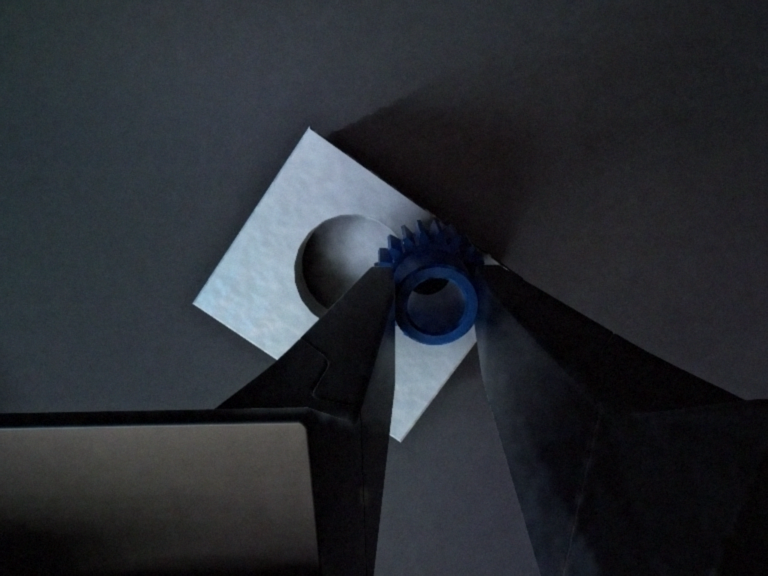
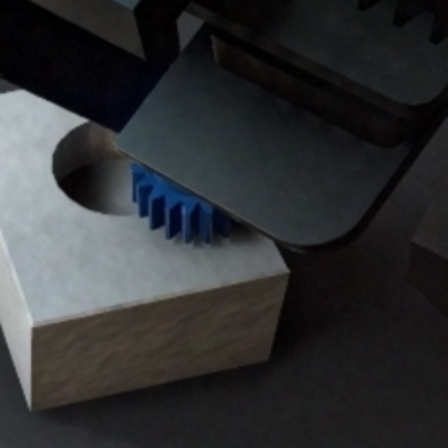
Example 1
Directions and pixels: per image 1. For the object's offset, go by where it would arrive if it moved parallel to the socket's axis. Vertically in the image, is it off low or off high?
High
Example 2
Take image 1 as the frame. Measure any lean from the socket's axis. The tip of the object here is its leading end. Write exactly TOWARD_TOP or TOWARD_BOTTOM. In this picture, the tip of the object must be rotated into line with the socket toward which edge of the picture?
TOWARD_BOTTOM
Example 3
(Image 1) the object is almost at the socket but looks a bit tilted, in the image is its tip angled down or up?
its tip is angled up.
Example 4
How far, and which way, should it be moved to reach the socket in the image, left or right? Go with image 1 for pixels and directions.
15.9 mm left
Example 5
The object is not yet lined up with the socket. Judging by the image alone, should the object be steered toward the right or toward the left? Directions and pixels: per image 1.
Toward the left
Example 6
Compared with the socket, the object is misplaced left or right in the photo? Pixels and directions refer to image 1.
Right
